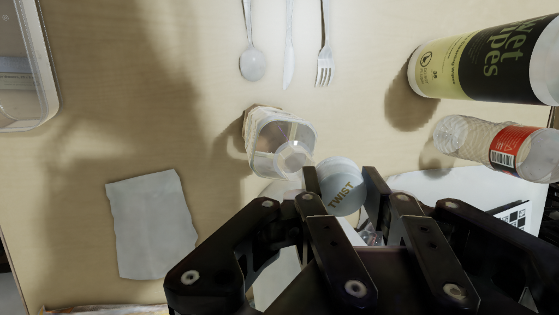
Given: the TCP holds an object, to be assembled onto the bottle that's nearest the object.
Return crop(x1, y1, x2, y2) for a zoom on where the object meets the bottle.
crop(250, 120, 380, 250)
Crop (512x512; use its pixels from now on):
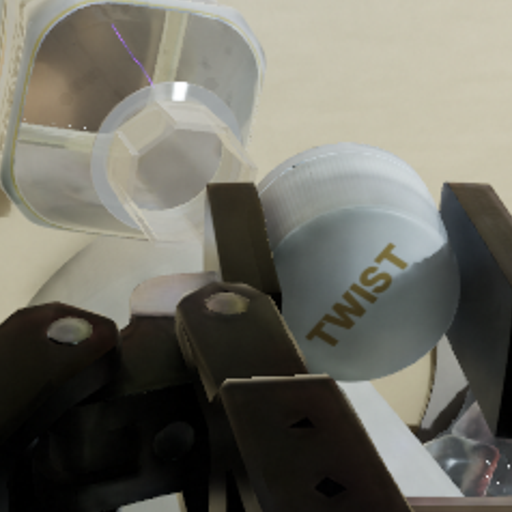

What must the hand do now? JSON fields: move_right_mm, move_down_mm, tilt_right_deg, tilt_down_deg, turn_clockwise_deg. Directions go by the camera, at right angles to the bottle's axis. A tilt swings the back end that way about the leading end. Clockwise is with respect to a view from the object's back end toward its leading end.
{"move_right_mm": -15.6, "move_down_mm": 1.8, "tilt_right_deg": 11, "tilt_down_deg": -6, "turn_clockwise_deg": 0}

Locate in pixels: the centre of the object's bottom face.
[335, 232]

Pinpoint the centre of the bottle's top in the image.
[191, 187]

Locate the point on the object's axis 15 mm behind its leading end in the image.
[351, 276]

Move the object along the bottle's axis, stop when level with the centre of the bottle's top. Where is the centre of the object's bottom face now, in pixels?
[270, 174]
